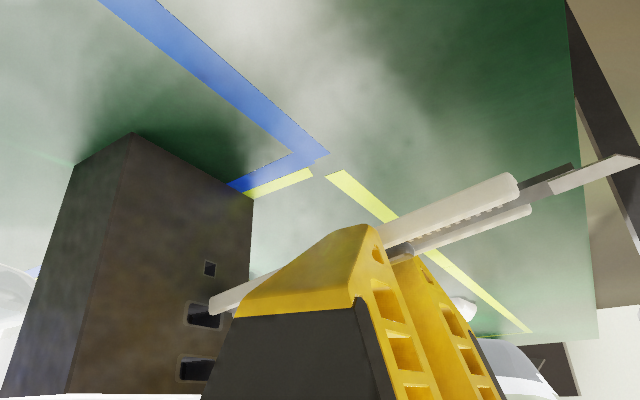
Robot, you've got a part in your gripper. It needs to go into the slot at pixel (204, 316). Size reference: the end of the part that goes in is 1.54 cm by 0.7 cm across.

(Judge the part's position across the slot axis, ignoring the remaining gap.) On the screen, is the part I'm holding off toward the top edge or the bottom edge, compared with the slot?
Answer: top
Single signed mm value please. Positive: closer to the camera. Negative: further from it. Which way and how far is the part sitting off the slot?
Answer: -8
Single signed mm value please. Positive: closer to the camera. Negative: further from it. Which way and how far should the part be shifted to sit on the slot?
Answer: 8
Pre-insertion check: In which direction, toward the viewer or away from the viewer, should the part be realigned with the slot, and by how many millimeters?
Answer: Toward the viewer, 8 mm
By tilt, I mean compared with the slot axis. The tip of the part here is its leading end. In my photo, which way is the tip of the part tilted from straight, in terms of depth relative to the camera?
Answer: Away from the camera
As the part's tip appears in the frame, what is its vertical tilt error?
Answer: Tip tilted down
